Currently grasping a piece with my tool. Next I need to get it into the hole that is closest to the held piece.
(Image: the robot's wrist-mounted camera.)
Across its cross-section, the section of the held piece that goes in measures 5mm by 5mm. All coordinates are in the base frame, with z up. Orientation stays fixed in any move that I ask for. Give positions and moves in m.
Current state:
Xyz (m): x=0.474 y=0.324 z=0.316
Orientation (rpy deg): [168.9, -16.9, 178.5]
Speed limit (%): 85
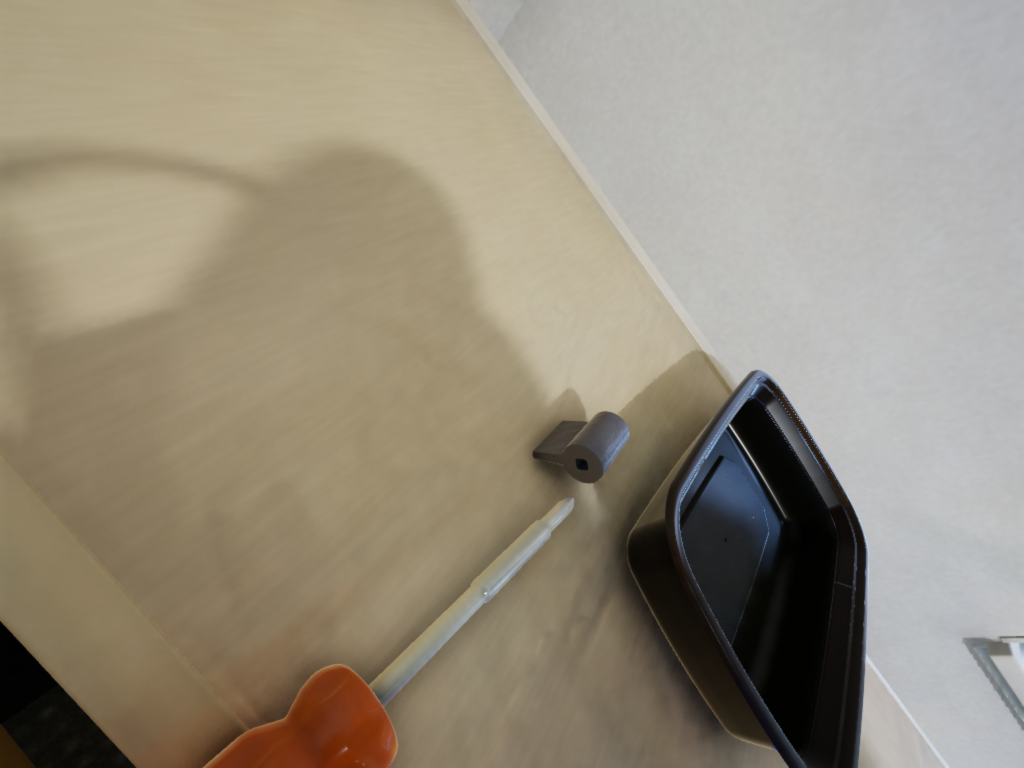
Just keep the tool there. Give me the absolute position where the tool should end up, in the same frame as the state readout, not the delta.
x=0.474 y=0.324 z=0.316
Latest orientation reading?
[168.9, -16.9, 178.5]
